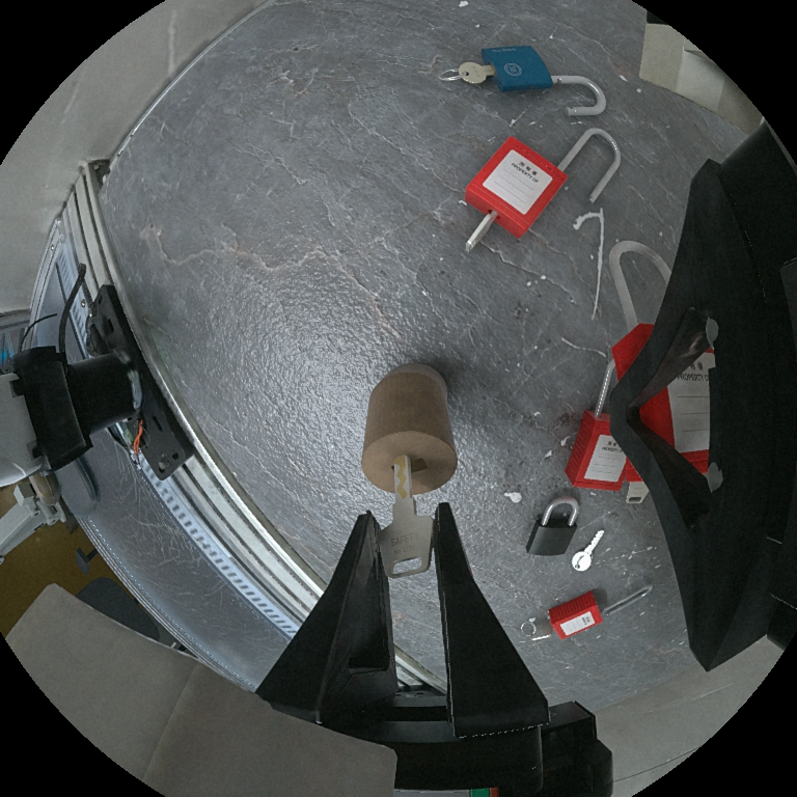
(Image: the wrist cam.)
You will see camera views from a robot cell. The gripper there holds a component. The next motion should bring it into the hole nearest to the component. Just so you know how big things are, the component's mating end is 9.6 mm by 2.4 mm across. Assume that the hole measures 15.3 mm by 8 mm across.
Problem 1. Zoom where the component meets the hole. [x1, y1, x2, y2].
[310, 400, 450, 540]
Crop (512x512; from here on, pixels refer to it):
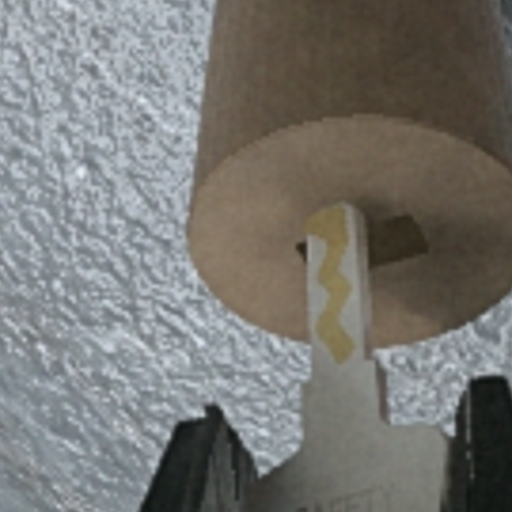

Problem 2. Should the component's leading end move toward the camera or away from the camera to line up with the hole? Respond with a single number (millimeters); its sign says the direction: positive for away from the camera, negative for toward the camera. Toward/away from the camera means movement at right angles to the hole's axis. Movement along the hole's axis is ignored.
7.1

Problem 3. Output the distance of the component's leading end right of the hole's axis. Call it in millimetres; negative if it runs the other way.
-3.6

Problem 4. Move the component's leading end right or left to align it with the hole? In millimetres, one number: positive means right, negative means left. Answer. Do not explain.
3.6

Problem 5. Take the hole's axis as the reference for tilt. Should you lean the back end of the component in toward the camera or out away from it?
toward

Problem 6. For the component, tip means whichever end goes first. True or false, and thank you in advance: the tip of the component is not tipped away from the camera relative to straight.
True

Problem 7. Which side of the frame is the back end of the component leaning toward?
Right

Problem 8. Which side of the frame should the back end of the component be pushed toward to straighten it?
Left

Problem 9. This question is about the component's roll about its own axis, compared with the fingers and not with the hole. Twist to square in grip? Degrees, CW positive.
+16.7°

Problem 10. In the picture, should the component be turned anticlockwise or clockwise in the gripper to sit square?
clockwise

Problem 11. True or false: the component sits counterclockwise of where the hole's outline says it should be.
True.

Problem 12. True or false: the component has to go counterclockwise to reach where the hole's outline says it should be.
False.

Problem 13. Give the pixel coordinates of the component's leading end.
[332, 210]

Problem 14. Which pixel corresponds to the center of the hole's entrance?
[363, 248]

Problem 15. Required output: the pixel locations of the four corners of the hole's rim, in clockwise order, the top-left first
[292, 243], [411, 212], [432, 252], [317, 282]

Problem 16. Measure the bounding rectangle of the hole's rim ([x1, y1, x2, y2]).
[292, 212, 432, 282]

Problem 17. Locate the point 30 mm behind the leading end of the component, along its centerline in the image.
[343, 436]

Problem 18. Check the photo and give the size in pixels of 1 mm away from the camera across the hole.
5.3

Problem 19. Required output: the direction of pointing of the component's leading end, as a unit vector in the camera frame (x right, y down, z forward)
[-0.03, -0.66, 0.75]

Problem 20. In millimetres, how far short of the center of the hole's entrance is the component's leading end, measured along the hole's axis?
0.1 mm

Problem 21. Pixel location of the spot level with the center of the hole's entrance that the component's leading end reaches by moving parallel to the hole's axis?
[332, 210]
